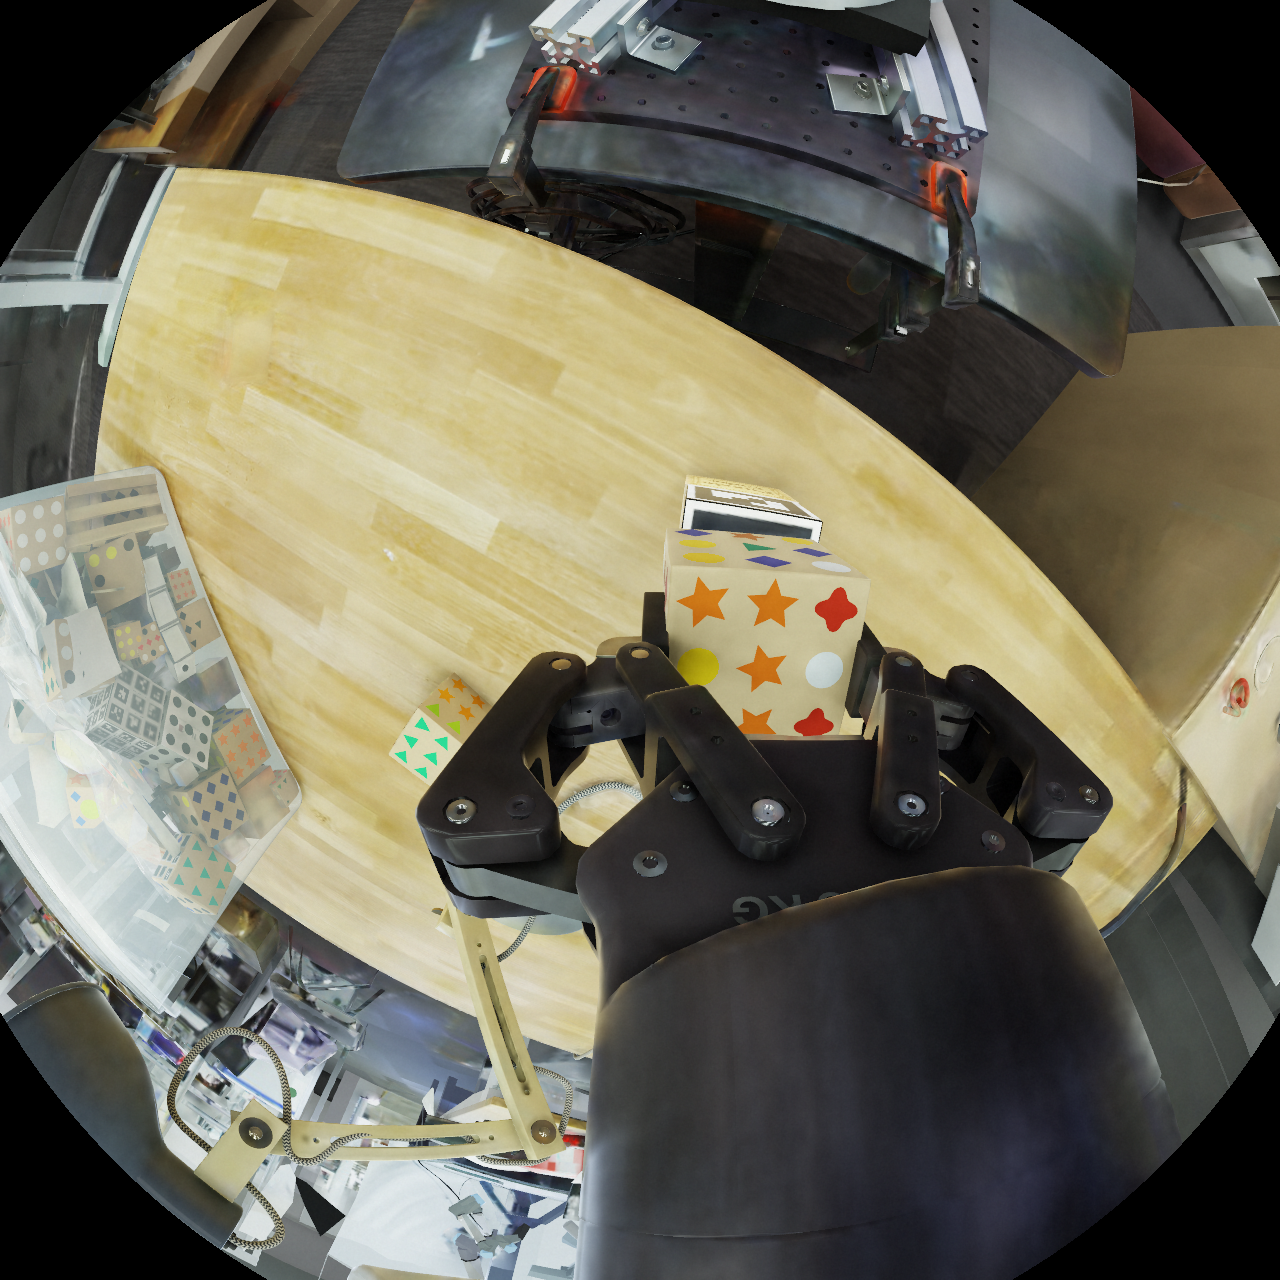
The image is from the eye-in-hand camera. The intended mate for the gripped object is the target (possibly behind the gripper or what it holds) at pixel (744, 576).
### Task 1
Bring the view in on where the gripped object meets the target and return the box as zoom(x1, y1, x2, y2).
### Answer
zoom(570, 340, 920, 690)
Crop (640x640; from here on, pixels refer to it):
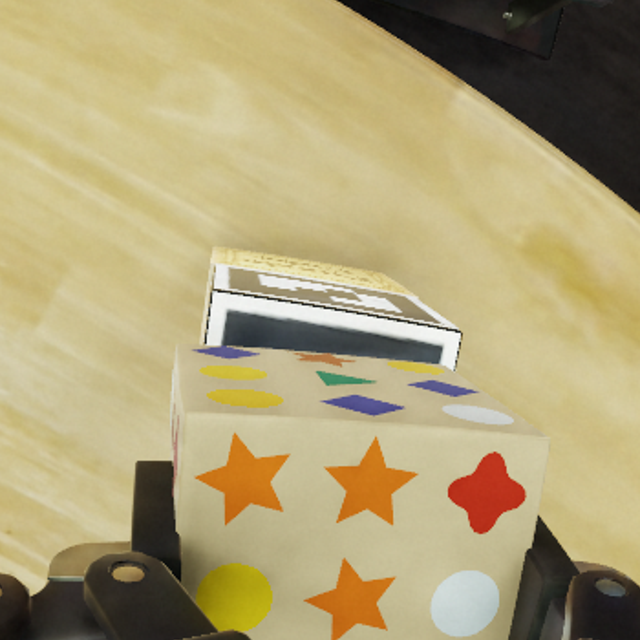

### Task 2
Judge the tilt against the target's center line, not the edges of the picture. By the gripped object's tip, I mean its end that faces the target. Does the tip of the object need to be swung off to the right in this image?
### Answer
Yes.

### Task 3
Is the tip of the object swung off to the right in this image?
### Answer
No.

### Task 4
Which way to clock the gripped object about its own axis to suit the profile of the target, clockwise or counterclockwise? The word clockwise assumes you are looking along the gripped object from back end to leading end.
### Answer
clockwise

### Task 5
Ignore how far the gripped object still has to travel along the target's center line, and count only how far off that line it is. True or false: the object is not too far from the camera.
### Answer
False
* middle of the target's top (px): (318, 432)
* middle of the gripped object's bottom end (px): (302, 485)
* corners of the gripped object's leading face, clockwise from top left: (175, 342), (449, 363), (410, 613), (160, 601)
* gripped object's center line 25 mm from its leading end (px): (321, 527)
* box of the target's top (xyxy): [176, 288, 464, 565]
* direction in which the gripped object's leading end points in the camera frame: [0.03, -0.38, 0.93]
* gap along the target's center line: 11 mm
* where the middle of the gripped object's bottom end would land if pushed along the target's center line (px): (298, 468)
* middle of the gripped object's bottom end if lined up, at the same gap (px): (323, 446)
